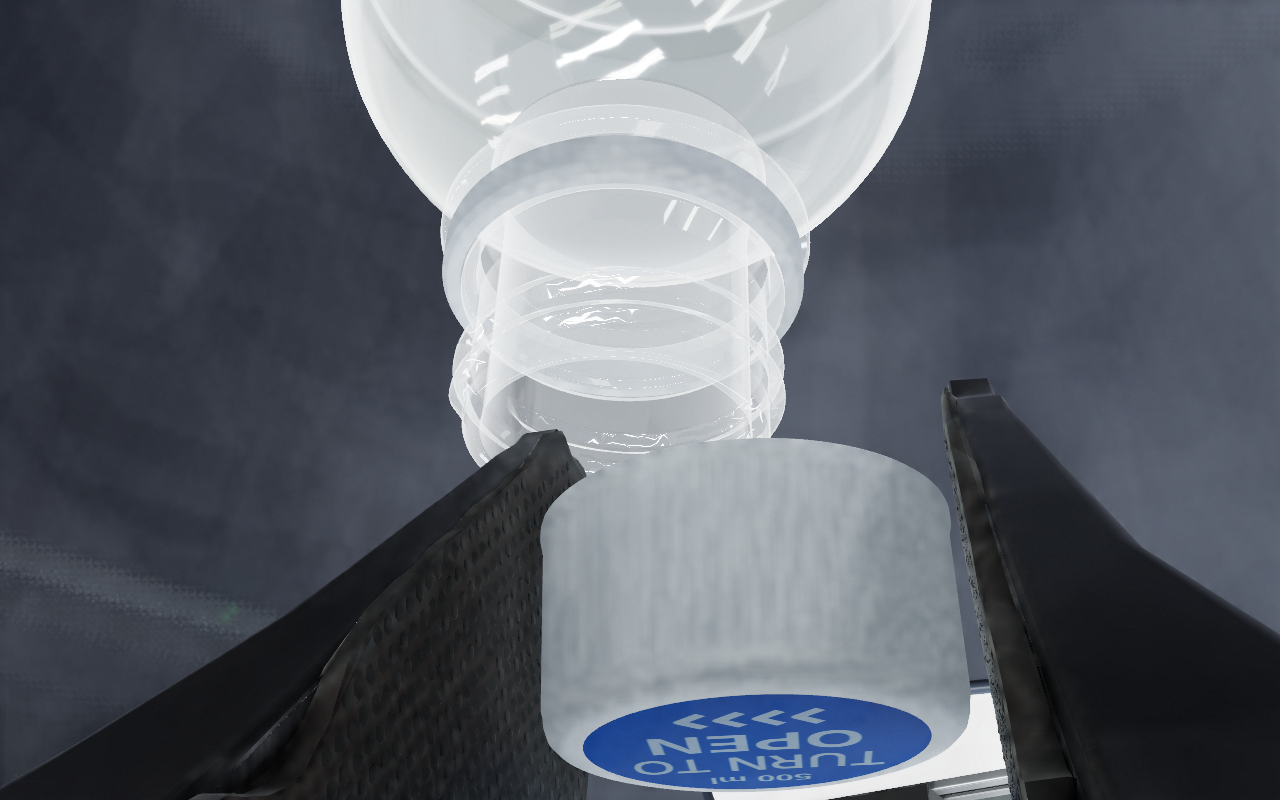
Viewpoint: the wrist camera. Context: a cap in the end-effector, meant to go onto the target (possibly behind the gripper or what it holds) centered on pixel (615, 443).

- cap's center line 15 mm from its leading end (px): (754, 726)
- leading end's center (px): (743, 533)
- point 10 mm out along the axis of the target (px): (610, 553)
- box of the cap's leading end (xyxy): [540, 436, 949, 606]
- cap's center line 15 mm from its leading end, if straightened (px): (747, 719)
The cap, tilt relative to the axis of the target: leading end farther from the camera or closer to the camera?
closer
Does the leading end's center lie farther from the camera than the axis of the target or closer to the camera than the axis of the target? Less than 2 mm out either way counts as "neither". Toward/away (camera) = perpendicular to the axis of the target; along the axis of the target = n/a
neither
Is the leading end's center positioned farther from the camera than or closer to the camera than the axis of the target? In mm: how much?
farther, 0.8 mm
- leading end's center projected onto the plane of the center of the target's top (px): (741, 450)
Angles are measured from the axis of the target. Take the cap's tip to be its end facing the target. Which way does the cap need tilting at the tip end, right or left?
Right
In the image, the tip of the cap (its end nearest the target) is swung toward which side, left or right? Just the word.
left
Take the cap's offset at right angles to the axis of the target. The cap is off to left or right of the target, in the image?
Right
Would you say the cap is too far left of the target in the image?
No
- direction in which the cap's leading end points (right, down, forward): [-0.01, -0.86, 0.50]
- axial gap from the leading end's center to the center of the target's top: 7.6 mm
